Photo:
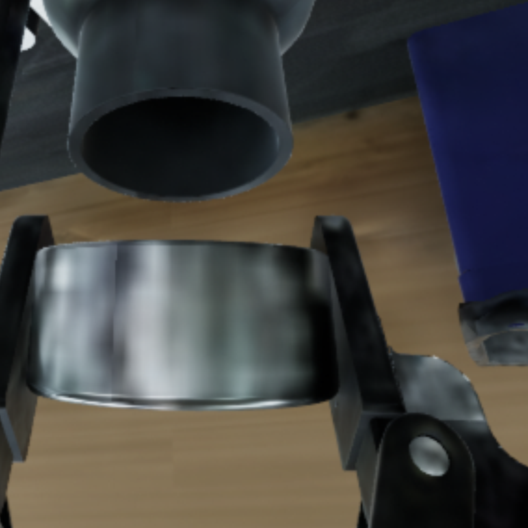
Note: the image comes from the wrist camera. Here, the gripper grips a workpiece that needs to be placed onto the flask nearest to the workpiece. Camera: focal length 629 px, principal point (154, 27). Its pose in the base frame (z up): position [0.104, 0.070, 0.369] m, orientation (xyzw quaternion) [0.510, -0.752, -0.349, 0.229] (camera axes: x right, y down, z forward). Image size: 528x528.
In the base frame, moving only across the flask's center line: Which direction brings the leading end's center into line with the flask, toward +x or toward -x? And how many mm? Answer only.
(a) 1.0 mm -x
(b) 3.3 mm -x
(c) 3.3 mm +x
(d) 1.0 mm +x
c
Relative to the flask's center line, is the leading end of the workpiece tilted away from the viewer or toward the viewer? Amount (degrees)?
16° toward
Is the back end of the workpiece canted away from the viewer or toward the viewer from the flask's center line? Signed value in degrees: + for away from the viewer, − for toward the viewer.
16
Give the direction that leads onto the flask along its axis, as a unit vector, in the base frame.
[0.00, 0.00, -1.00]
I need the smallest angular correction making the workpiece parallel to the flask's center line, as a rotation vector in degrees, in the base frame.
[6, 15, 0]
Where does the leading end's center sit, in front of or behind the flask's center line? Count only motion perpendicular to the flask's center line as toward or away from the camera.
Behind
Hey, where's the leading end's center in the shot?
(180, 254)
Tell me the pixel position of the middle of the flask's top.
(179, 153)
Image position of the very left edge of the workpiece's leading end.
(39, 253)
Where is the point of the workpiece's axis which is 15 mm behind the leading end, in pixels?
(181, 339)
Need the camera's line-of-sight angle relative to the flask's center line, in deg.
61
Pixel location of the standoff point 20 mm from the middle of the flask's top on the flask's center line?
(181, 244)
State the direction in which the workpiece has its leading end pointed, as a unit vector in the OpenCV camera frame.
[0.01, -0.91, 0.41]
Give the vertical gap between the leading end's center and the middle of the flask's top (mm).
20.5
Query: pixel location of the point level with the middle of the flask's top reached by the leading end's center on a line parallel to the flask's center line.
(179, 161)
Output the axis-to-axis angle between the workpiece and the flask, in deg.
16
